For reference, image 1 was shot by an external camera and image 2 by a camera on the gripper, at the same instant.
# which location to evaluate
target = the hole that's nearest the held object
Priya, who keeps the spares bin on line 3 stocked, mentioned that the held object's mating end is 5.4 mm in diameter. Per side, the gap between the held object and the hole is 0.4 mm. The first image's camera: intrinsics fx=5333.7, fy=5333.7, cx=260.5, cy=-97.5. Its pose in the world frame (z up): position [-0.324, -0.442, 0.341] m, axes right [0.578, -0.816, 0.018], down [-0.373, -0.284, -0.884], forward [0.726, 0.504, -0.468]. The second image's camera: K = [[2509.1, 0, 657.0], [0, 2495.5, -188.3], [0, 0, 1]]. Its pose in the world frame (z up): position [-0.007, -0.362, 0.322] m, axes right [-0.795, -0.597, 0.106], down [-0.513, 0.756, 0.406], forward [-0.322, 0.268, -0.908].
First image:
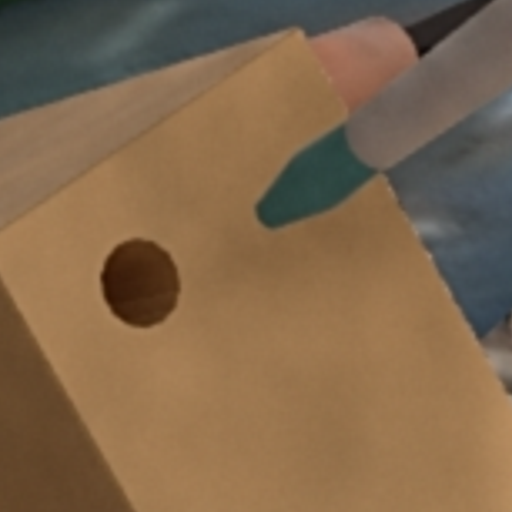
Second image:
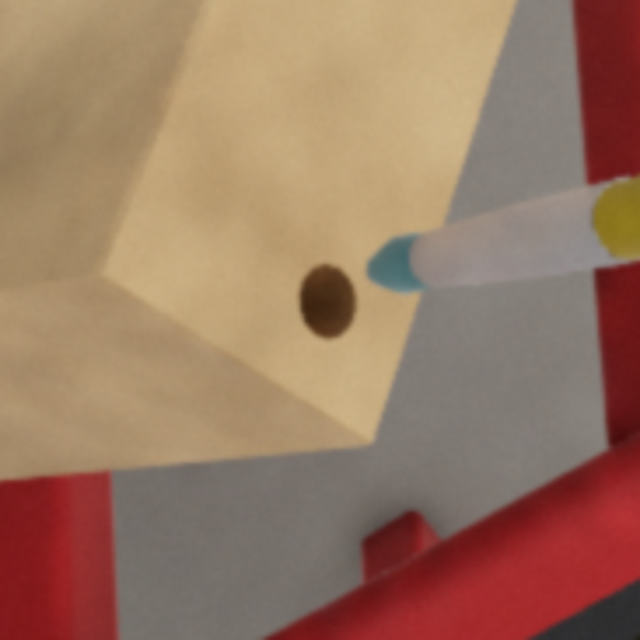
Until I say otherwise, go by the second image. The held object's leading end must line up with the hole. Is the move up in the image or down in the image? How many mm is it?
Down, 1.9 mm
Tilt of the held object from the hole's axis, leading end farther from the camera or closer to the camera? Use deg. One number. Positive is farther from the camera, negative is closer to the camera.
20
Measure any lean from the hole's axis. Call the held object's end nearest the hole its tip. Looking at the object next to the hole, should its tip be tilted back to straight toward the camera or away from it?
Its tip should be tilted back toward the camera.
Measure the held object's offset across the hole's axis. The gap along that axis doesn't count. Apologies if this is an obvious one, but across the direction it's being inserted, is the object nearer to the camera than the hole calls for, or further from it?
nearer
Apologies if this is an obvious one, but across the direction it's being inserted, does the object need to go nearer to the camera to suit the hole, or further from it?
further
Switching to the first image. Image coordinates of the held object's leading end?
(264,217)
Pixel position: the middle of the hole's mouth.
(140,283)
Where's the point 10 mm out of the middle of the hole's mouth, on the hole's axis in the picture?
(211,266)
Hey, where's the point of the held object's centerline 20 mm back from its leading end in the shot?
(445,86)
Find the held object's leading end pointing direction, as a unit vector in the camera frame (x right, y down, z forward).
[-0.58, 0.46, 0.67]
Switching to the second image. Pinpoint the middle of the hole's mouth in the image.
(327,301)
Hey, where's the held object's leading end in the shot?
(376,270)
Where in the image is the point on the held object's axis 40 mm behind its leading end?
(602,224)
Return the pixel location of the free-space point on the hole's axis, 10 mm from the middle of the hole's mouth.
(409,289)
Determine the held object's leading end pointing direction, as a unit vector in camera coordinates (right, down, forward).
[-0.46, 0.23, 0.86]
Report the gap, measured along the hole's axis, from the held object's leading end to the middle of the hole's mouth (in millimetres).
11.3 mm
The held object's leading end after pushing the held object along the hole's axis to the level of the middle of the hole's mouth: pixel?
(284,285)
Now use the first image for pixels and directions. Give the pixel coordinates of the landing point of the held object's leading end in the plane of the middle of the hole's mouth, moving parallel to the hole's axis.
(183,238)
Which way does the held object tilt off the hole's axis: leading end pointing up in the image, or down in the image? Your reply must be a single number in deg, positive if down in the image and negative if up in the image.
16
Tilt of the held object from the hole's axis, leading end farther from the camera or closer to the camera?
Closer
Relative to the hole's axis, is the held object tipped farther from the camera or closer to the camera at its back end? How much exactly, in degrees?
Farther, 13 deg
